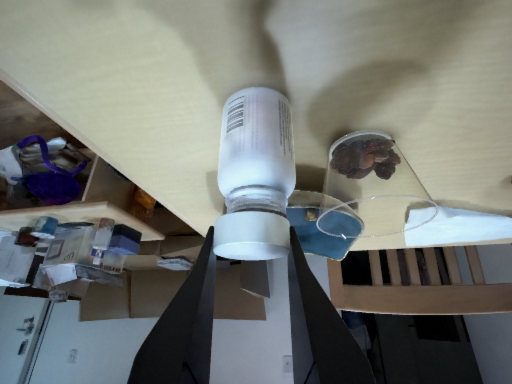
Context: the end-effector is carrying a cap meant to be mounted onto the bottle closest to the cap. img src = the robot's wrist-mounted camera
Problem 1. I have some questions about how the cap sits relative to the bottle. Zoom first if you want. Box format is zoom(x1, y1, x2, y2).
zoom(180, 180, 300, 300)
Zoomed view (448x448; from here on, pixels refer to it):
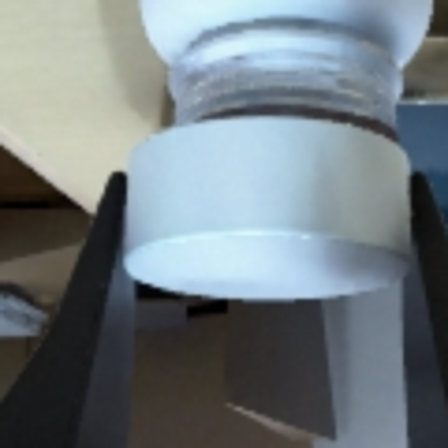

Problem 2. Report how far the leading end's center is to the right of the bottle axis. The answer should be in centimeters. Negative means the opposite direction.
-0.29

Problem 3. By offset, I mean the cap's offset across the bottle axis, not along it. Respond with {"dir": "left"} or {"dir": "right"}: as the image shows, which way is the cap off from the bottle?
{"dir": "left"}

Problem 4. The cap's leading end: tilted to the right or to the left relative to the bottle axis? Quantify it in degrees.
0°

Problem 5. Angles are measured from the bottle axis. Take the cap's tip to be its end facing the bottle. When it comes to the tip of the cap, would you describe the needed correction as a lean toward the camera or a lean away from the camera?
Away
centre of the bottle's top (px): (286, 153)
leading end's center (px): (268, 165)
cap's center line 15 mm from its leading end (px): (267, 259)
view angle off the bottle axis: 69°
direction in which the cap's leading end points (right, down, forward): [0.00, -0.91, 0.42]
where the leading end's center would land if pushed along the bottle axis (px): (268, 149)
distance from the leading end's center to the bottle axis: 0.34 cm
